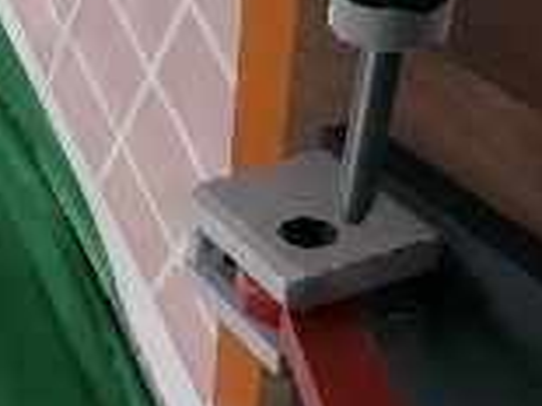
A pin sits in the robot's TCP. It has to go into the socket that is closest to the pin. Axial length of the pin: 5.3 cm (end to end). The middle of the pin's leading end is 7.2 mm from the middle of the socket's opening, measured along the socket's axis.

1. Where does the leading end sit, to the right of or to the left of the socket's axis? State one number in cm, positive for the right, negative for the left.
+0.55
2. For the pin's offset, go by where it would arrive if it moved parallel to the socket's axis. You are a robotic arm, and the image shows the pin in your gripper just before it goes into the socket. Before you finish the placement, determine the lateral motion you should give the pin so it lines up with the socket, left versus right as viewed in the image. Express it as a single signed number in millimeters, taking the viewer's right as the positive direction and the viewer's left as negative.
-5.5 mm
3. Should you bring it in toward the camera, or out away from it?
Out away from it
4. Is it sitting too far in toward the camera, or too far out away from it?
Too far in toward the camera
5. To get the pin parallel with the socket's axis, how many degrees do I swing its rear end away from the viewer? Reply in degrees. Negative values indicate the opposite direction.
-5
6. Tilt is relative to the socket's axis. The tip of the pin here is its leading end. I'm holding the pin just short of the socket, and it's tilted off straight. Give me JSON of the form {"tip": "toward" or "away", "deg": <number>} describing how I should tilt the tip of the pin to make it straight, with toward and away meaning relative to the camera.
{"tip": "away", "deg": 5}
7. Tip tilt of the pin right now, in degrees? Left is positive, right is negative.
+2°
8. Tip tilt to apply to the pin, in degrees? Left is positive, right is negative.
-2°
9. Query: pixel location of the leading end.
(351, 221)
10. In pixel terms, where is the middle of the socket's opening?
(308, 233)
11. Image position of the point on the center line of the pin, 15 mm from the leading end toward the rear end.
(370, 117)
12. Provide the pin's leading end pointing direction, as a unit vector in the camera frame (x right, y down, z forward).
[-0.02, 0.86, 0.51]
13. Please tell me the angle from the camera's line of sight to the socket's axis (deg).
57
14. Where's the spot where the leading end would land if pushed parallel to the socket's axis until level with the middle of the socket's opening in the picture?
(345, 266)
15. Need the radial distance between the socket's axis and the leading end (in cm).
0.90
